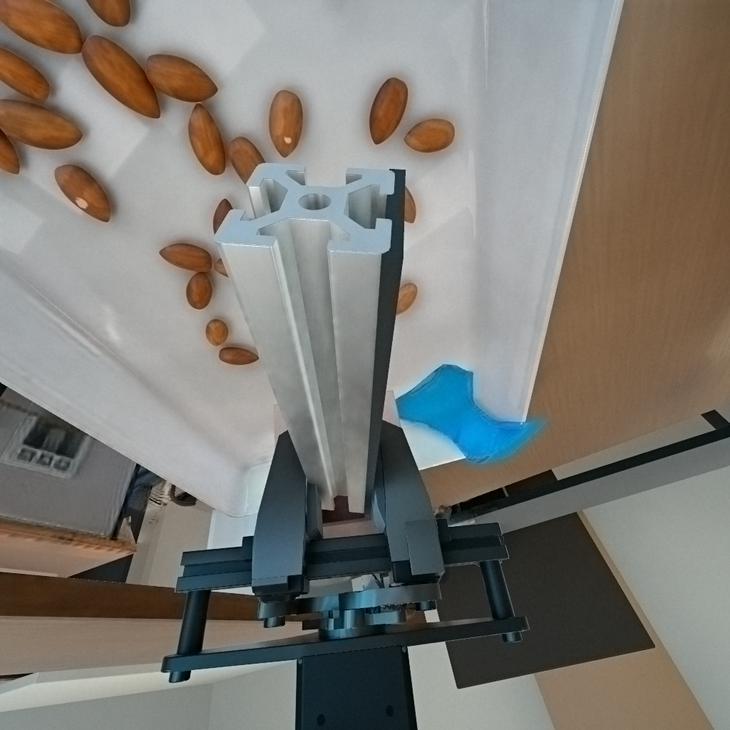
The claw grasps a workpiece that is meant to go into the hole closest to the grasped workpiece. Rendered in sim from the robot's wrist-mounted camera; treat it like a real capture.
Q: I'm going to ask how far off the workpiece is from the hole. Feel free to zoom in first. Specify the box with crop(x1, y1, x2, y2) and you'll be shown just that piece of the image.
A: crop(260, 380, 420, 540)
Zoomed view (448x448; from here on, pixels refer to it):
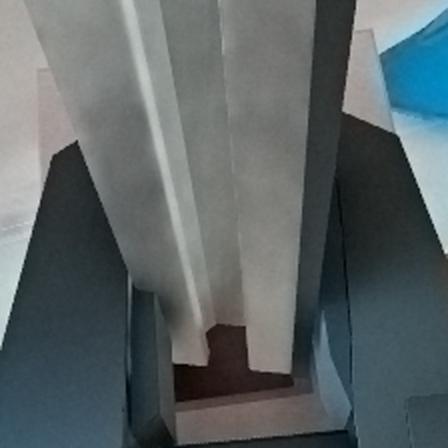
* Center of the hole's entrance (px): (217, 317)
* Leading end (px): (241, 298)
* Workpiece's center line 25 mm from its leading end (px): (236, 240)
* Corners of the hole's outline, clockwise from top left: (135, 254), (280, 232), (303, 384), (147, 411)
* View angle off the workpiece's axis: 16 degrees
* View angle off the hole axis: 10 degrees
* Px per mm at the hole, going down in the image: 6.4
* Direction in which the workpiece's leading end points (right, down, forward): [-0.02, 0.59, 0.81]

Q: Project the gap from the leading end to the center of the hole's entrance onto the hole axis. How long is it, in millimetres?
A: Unclear when looking along the axis: roughly 6 to 24 mm. A look from the side would settle it.
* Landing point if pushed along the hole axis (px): (241, 316)

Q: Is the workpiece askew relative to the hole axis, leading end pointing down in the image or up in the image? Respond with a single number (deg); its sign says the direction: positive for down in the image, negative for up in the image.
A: 6

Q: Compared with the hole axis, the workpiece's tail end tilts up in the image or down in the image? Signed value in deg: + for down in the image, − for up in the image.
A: -6

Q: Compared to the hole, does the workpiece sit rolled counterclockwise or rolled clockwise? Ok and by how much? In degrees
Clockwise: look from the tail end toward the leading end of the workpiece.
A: 14 degrees clockwise

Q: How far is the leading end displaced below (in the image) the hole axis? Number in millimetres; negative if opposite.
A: -0.3

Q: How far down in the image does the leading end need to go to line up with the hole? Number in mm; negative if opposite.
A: 0.3

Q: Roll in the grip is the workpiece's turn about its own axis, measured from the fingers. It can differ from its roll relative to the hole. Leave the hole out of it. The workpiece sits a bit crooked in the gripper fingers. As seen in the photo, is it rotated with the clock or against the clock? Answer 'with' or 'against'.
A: with

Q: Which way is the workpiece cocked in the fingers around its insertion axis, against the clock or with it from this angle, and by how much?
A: With the clock, 10°

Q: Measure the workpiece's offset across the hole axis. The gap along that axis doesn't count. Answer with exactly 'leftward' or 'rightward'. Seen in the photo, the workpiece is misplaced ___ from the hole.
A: rightward
